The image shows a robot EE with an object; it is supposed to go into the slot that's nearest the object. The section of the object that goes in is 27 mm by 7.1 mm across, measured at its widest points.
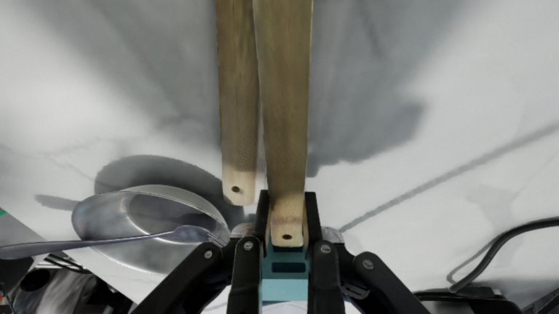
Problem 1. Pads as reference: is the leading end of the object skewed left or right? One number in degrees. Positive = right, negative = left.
2

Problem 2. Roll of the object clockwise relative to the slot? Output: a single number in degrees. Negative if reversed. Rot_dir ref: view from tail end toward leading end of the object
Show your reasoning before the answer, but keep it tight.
Across its leading end, its midline runs from (277, 243) to (298, 244)
Matched to the slot, that would run from (277, 244) to (298, 244)
So it's rolled about 2° clockwise
Answer: 2

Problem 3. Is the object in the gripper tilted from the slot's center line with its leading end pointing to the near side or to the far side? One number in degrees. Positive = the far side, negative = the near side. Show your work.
If it were straight, the object would be seen about 30° from end-on
It's seen about 26° from end-on
Its tail end leans 30 - 26 = 4° to the near side, so its leading end points to the far side
Answer: 4

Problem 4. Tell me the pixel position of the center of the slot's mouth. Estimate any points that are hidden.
(288, 247)

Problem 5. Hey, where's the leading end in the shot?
(287, 244)

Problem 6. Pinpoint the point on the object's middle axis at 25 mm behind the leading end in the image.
(287, 229)

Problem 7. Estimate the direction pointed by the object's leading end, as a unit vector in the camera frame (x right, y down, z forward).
[0.03, 0.76, 0.65]

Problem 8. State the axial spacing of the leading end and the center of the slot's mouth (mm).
3.0 mm

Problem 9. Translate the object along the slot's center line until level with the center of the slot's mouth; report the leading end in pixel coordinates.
(287, 245)
